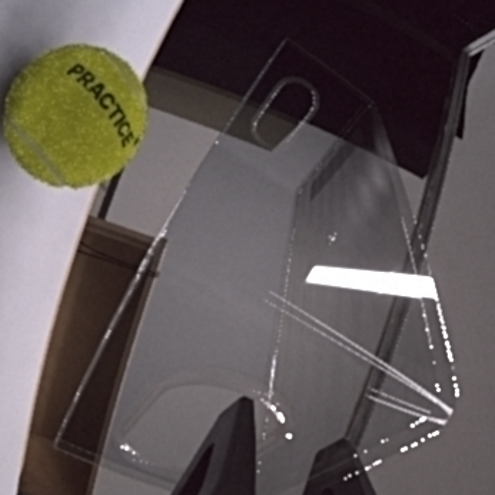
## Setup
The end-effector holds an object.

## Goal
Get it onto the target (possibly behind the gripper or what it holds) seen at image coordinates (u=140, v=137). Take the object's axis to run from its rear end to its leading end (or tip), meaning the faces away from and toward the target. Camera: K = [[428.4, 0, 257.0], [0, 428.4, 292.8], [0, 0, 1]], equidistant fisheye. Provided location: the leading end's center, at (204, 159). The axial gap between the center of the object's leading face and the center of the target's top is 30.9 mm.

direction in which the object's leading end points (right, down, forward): [-0.84, -0.48, -0.26]
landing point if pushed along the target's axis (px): (140, 137)
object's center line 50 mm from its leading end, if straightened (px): (305, 198)
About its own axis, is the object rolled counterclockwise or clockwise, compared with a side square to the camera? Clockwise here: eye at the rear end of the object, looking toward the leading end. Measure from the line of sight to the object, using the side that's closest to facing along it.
counterclockwise
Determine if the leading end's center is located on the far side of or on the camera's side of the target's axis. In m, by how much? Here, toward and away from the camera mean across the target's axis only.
Can't tell exactly from this view: probably between 0.0100 m to the camera's side and 0.0080 m to the far side. I'd look again from closer, or from another side.
